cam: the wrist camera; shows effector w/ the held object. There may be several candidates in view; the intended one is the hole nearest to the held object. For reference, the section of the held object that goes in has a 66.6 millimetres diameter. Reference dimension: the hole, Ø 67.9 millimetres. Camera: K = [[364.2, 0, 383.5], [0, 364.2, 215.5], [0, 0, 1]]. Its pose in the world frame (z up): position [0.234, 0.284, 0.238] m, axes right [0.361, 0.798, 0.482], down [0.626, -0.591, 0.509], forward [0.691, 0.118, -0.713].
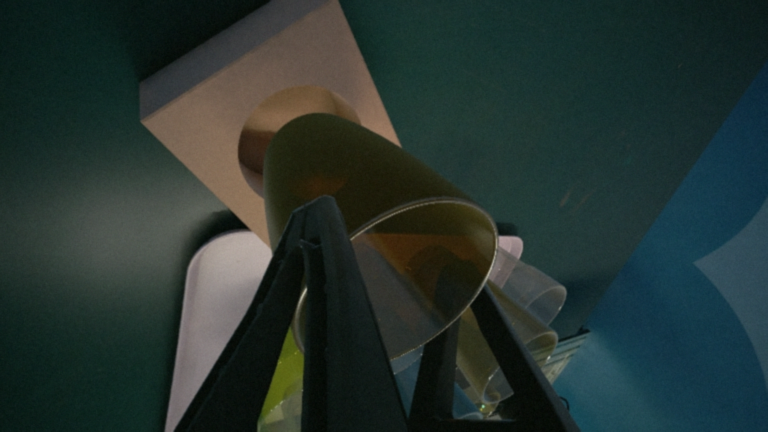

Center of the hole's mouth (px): (305,151)
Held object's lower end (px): (314,160)
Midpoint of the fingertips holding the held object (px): (399,243)
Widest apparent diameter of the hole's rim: 130 px
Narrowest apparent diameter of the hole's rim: 117 px
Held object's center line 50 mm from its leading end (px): (351,213)
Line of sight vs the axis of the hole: 29.2°
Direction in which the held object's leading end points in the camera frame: [-0.44, -0.56, 0.70]
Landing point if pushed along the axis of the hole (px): (310,155)

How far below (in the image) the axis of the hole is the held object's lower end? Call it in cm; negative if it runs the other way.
0.25

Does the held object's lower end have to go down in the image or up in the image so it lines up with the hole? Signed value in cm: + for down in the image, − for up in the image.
-0.25

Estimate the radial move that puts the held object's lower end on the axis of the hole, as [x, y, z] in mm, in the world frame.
[-3.2, -1.0, 0.0]

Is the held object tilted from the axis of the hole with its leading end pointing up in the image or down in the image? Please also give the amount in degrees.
Up, 2.9°

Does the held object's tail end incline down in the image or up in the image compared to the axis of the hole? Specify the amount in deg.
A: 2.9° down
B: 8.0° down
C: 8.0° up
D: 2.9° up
A

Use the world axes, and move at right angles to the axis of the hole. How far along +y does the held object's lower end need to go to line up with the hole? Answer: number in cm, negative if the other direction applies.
-0.10

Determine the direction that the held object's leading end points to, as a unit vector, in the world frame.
[-0.03, 0.06, -1.00]

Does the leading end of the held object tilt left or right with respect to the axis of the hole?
Right

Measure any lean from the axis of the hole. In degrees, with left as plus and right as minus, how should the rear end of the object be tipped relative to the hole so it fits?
-2.6°
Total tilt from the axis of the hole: 3.9°
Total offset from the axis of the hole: 0.33 cm
